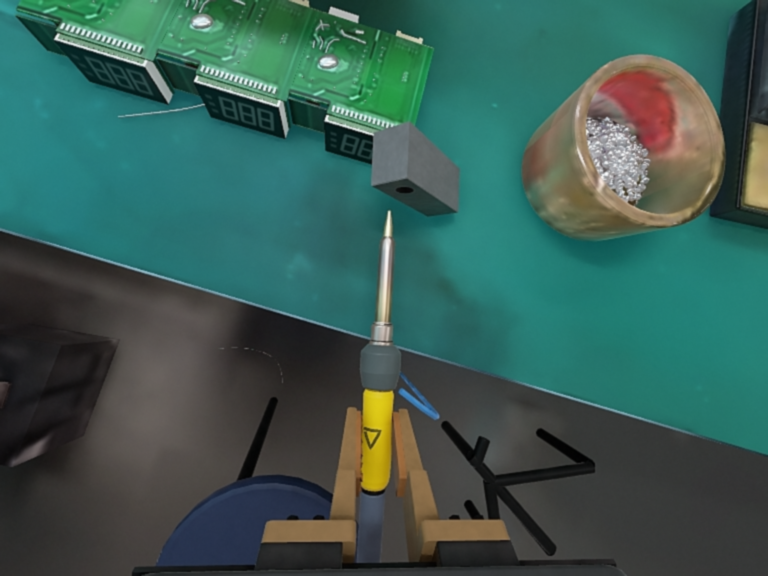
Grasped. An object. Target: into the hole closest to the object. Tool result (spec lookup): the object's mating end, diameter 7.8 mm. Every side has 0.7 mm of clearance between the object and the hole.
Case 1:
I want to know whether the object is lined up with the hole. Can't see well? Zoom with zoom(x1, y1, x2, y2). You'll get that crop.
zoom(340, 160, 440, 260)
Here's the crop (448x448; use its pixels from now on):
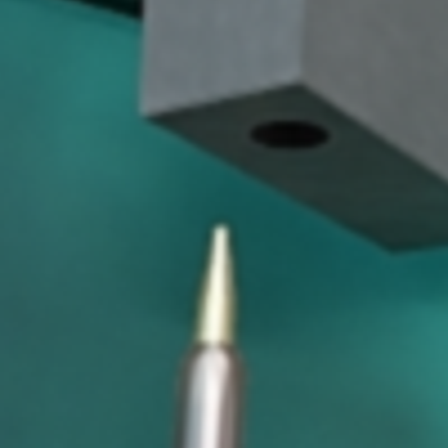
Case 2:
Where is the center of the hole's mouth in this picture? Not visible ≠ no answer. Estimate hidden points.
(289,135)
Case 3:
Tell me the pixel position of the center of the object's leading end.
(221,225)
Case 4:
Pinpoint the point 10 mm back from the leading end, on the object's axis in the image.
(216,313)
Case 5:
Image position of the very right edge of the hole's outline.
(330,136)
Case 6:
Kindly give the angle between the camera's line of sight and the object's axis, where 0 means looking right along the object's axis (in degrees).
73.0
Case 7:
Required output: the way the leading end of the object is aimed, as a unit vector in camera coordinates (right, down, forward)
[0.06, -1.00, 0.07]
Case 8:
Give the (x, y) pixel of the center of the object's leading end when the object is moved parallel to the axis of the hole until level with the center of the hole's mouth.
(225,134)
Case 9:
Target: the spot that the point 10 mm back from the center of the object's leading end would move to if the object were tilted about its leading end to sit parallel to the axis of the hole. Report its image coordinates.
(217,313)
